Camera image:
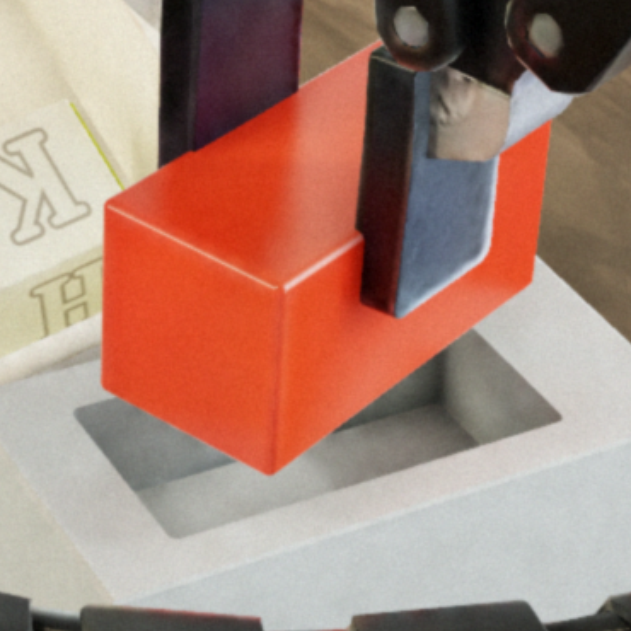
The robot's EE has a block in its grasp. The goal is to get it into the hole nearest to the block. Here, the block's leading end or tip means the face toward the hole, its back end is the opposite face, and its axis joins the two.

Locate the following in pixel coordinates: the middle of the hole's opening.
(320, 414)

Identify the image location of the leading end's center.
(324, 336)

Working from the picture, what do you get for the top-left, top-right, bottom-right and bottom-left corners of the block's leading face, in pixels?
(96, 390), (372, 208), (534, 286), (269, 485)

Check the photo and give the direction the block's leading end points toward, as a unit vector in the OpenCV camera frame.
[-0.09, 0.84, 0.54]

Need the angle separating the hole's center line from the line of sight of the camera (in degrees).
53°

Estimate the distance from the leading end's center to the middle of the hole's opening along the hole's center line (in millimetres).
11 mm

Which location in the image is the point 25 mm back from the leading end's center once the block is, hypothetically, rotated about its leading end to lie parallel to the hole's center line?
(337, 182)

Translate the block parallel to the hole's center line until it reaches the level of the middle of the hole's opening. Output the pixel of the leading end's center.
(319, 399)

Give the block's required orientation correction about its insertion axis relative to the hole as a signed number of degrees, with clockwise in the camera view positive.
23°

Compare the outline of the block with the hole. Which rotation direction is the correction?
Clockwise

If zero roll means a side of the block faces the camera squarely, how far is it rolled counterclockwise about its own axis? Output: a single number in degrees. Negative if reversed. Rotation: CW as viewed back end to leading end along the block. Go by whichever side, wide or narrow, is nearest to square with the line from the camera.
-35

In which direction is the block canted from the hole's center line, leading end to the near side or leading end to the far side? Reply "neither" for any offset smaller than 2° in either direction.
neither

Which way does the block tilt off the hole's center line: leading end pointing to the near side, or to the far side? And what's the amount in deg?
far side, 1°

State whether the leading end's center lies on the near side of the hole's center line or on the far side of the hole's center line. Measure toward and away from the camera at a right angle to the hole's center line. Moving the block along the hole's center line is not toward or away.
far side

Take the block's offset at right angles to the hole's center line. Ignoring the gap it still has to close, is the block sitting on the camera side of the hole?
No
